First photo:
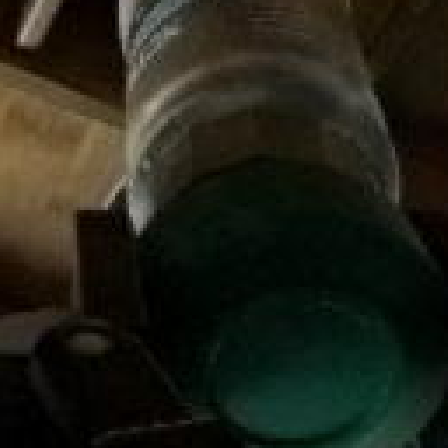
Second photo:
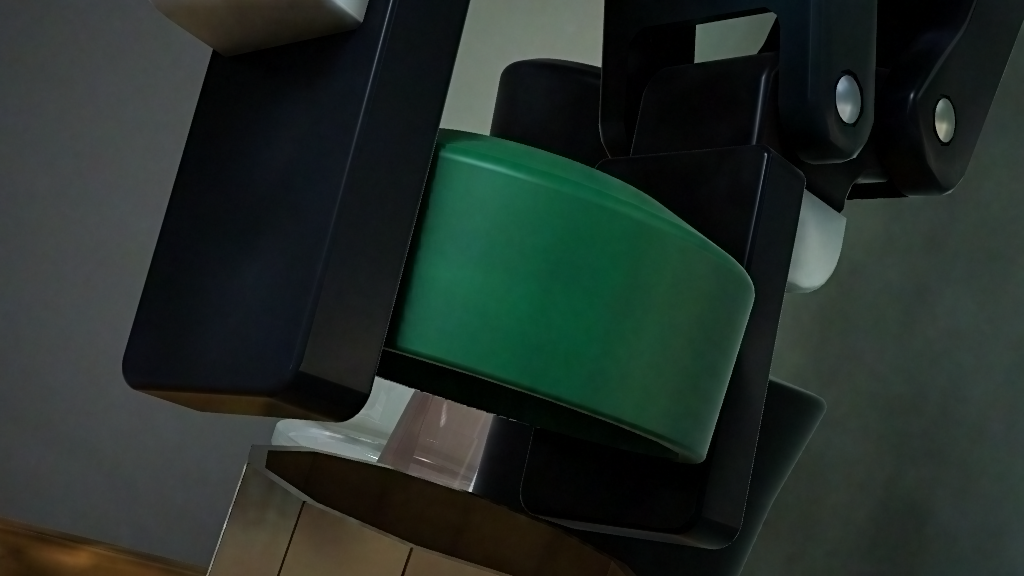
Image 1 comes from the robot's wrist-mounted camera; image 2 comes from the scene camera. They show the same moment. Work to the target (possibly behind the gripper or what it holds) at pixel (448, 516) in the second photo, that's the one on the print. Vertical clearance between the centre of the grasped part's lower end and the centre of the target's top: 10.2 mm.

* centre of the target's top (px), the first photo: (268, 257)
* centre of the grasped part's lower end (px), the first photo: (270, 293)
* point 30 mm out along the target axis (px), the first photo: (288, 411)
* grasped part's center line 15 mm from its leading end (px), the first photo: (291, 360)
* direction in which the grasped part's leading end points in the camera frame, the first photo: [0.03, -0.44, 0.90]
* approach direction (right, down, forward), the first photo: [0.11, -0.55, 0.83]
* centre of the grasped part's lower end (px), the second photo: (467, 392)
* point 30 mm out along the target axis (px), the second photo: (566, 175)
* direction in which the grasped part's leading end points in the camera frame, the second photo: [-0.30, 0.94, -0.15]
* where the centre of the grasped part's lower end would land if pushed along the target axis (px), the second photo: (427, 507)
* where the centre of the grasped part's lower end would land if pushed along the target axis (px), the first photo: (264, 246)
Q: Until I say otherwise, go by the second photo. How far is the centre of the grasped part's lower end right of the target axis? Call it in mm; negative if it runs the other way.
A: -2
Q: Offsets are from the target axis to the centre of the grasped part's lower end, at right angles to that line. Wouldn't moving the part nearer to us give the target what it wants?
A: Yes
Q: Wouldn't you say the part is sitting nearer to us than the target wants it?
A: No
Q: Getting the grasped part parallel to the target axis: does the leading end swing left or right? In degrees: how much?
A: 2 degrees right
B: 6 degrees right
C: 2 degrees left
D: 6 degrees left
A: C
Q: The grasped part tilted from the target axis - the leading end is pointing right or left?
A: right
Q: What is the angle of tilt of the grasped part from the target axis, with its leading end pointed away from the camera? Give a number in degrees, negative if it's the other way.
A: -8
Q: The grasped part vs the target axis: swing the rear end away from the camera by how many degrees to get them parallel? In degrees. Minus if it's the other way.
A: -8
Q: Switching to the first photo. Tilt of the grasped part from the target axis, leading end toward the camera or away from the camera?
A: away
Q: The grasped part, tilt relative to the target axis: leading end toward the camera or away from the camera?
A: away
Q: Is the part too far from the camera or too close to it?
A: Too close to the camera, by 2 mm.
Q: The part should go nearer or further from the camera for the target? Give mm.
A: Further, 2 mm.
